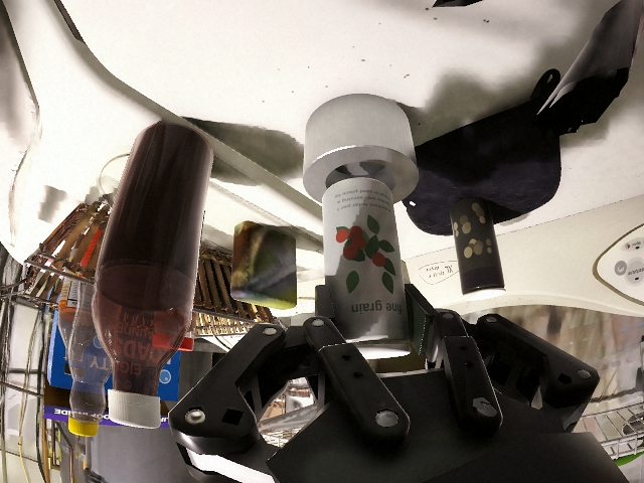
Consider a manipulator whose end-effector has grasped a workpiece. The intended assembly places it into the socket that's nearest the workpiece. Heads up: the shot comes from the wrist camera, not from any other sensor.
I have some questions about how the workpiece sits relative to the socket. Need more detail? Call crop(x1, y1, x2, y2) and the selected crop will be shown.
crop(210, 123, 570, 483)
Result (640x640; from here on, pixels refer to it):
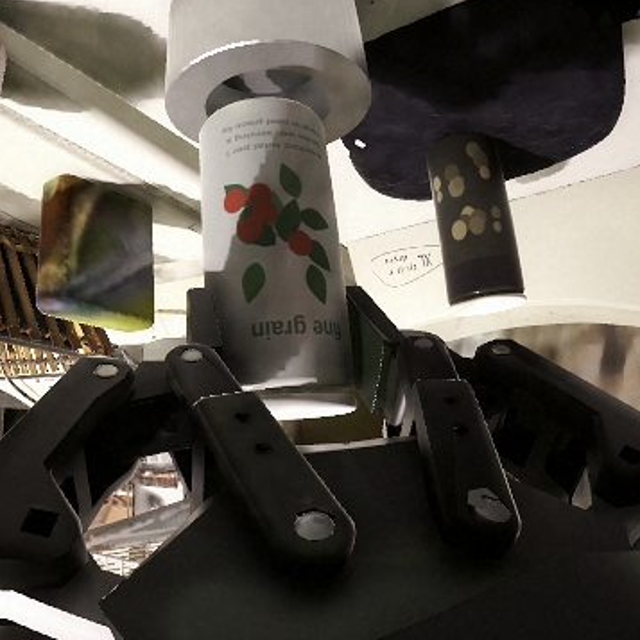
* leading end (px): (261, 130)
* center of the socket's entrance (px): (268, 107)
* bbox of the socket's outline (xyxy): [205, 68, 332, 140]
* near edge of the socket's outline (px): (266, 68)
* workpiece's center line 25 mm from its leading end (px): (266, 197)
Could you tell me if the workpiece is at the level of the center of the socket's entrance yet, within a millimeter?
no
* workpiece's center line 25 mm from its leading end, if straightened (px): (264, 198)
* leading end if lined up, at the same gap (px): (270, 142)
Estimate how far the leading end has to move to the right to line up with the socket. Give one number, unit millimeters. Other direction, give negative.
3.0
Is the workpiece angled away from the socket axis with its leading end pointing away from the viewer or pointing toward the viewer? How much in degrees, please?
0°
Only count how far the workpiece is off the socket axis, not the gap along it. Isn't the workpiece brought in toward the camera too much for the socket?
Yes
